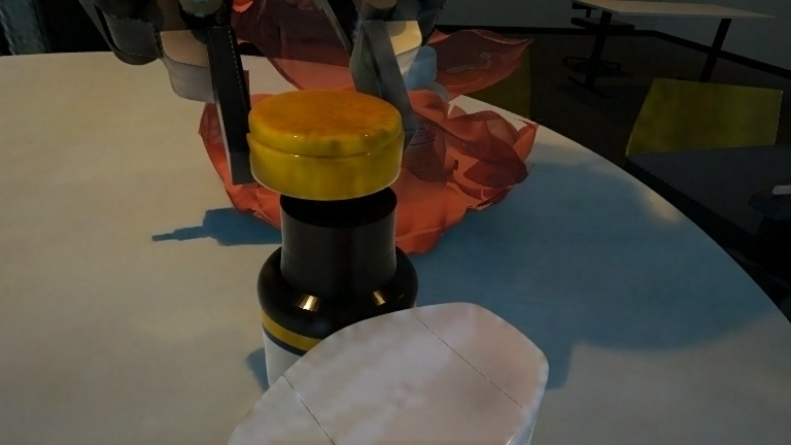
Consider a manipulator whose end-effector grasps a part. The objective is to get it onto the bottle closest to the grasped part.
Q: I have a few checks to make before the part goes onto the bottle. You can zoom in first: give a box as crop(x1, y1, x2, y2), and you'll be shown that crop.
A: crop(210, 30, 460, 280)
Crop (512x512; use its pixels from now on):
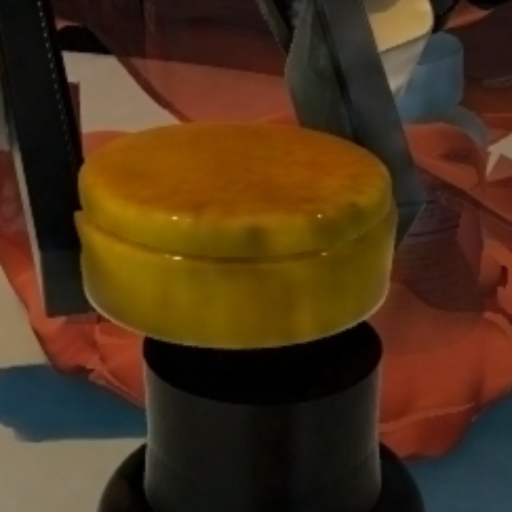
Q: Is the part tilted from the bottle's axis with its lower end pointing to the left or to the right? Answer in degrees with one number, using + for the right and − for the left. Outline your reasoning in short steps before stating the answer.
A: Lower end at [239, 275]
10 mm back along its center line: [238, 204]
If it were straight, that would be at [237, 204]
The difference has a component of 0.4 px to the right
At about 7.91 px/mm, that's 0.4 / 7.91 = 0.1 mm
Its top leans asin(0.1 / 10) = 1° that way, so its lower end points to the left
So: -1
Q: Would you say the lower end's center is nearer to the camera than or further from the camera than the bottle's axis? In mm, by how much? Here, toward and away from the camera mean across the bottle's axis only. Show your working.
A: Lower end at [239, 275], bottle at [263, 342]
Gap along the axis ≈ 7.2 mm
Pushed straight on, it lands at [240, 324]
Its miss has a component of 18.6 px further from the camera
Scale that way ≈ 3.5 px/mm
Offset = 18.6 / 3.5 = 5.3 mm
So: further, 5.3 mm
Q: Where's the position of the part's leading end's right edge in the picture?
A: [388, 276]
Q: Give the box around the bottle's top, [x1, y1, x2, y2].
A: [140, 291, 382, 405]
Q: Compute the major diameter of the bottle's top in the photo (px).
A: 242 px
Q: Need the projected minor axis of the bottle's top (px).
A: 114 px
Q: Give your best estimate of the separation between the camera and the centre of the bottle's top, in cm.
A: 13.8 cm
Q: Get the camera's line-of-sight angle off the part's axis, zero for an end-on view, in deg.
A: 65°
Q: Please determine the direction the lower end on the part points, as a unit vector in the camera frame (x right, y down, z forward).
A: [-0.06, 0.85, 0.52]
